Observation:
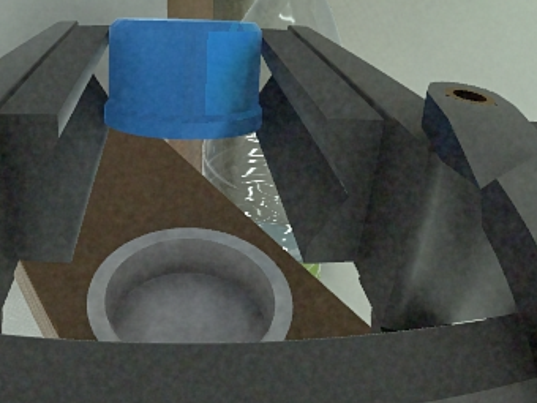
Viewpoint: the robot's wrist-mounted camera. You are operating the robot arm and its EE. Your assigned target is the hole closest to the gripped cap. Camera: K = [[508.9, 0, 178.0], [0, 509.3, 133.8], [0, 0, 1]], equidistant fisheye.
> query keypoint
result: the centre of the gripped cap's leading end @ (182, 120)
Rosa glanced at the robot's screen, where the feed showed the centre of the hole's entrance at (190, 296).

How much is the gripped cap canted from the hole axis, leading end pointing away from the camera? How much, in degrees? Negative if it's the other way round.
-18
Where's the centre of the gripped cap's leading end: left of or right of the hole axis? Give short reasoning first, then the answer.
Leading end at (182, 120), hole at (190, 296)
Gap along the axis ≈ 32.9 mm
Pushed straight in, it lands at (180, 235)
Its miss has a component of 11.9 px left
Scale that way ≈ 4.31 px/mm
Offset = 11.9 / 4.31 = 2.8 mm
=> left
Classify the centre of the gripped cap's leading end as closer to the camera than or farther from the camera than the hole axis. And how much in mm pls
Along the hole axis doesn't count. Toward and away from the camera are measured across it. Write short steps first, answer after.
Leading end at (182, 120), hole at (190, 296)
Gap along the axis ≈ 32.9 mm
Pushed straight in, it lands at (180, 235)
Its miss has a component of 61.1 px farther from the camera
Scale that way ≈ 3.11 px/mm
Offset = 61.1 / 3.11 = 19.6 mm
=> 19.6 mm farther
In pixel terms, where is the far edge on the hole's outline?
(191, 238)
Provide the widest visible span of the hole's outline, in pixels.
171
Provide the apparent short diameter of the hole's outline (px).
130
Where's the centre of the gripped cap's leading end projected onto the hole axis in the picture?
(195, 177)
